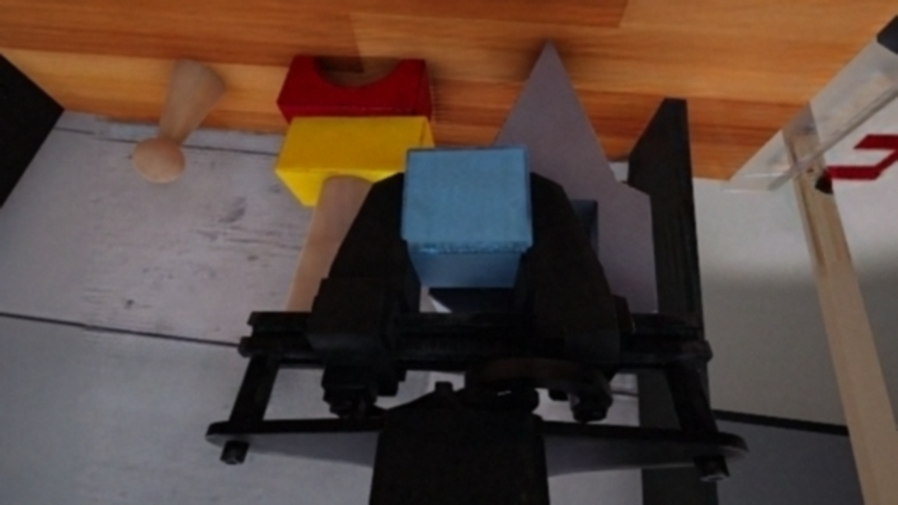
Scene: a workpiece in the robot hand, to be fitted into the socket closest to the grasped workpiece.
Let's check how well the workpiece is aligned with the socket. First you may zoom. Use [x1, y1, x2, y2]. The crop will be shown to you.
[220, 25, 700, 505]
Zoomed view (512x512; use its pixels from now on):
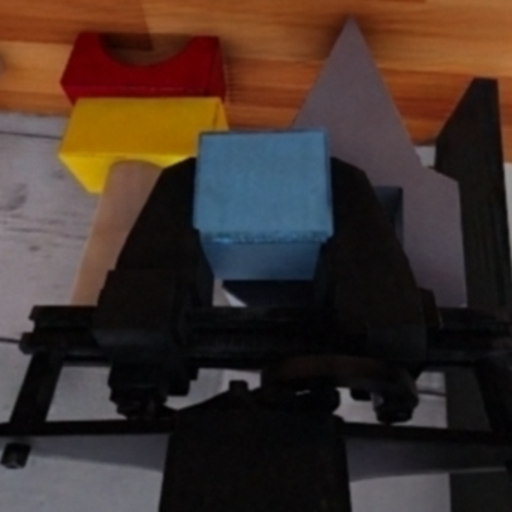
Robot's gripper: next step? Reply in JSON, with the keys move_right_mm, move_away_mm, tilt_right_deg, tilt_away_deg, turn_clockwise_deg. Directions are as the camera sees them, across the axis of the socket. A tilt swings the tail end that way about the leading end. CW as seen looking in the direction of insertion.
{"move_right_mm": 21.0, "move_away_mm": 0.0, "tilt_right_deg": -5, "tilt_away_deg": 4, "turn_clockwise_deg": 6}
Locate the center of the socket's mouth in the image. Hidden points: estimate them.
(340, 233)
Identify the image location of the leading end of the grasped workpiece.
(265, 232)
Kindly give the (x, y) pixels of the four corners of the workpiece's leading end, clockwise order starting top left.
(214, 188), (318, 186), (322, 281), (210, 281)
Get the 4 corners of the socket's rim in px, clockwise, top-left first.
(286, 183), (402, 186), (404, 292), (275, 283)
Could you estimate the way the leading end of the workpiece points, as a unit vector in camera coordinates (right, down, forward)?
[0.08, 0.37, 0.93]
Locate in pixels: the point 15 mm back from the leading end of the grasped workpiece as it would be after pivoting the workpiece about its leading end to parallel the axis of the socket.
(258, 205)
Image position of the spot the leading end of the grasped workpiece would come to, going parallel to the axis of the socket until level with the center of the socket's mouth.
(268, 241)
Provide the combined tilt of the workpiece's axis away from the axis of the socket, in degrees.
7
